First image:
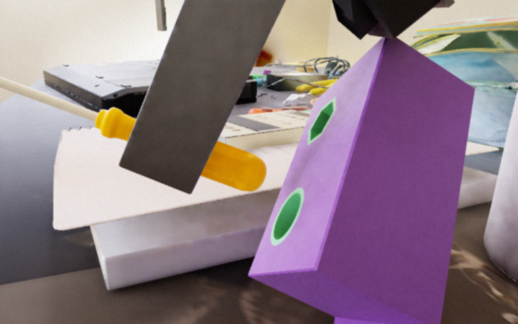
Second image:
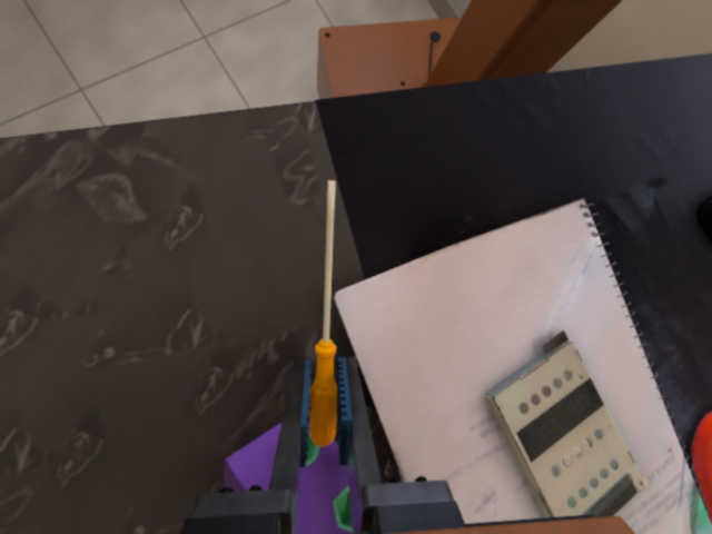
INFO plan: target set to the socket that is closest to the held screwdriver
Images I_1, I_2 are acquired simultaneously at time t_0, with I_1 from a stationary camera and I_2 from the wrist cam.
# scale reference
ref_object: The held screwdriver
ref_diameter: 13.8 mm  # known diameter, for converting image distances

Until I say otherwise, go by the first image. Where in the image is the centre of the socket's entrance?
x=286, y=215
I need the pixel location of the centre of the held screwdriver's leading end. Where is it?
x=262, y=178
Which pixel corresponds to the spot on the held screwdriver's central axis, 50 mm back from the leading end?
x=125, y=128
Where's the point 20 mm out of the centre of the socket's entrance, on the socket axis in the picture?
x=235, y=189
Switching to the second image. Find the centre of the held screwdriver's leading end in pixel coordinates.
x=322, y=440
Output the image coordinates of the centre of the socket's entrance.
x=299, y=448
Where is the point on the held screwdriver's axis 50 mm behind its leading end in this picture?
x=325, y=357
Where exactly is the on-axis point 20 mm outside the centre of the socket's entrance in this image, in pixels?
x=302, y=421
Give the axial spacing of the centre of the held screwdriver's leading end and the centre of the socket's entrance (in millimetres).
11.5 mm
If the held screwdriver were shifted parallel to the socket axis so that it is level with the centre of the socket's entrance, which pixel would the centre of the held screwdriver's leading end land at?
x=320, y=455
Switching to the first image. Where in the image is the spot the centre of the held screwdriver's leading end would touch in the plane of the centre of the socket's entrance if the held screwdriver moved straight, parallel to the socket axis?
x=290, y=192
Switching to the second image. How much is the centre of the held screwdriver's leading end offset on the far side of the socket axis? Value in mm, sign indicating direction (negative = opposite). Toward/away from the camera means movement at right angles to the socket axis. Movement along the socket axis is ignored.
-3.3
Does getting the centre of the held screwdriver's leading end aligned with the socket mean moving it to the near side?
No
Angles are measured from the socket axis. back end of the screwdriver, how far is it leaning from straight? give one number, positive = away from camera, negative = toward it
+6°
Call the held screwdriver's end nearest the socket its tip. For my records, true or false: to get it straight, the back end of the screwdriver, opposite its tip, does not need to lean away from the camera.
True
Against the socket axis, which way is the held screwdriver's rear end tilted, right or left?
Left
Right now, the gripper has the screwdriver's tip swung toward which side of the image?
Right
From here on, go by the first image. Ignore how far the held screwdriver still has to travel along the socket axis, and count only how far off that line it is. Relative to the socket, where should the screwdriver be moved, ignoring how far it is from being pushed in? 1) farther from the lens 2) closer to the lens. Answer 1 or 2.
2
